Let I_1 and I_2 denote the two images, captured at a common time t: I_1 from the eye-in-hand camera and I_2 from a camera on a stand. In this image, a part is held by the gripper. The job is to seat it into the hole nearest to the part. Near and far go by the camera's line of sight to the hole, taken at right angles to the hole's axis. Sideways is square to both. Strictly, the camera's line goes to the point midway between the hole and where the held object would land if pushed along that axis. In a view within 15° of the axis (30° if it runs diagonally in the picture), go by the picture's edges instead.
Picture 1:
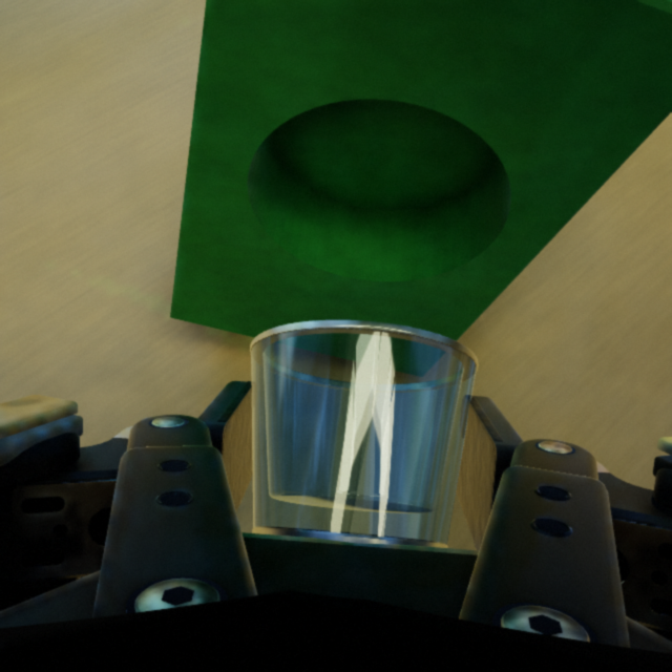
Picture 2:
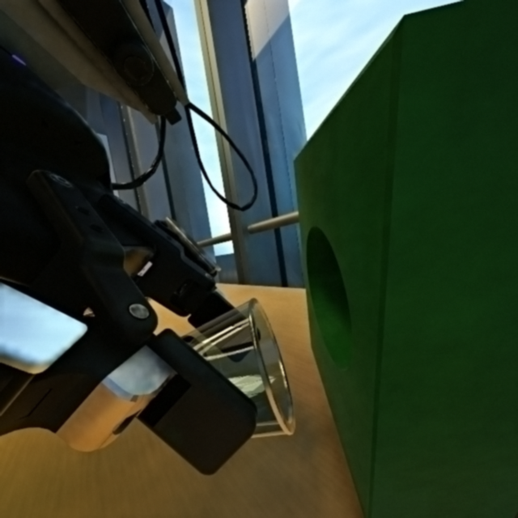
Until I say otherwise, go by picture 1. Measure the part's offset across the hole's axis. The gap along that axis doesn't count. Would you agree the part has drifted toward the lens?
No
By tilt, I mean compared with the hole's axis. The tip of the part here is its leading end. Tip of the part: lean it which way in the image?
Right
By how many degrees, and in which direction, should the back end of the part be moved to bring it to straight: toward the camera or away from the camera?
12°, toward the camera
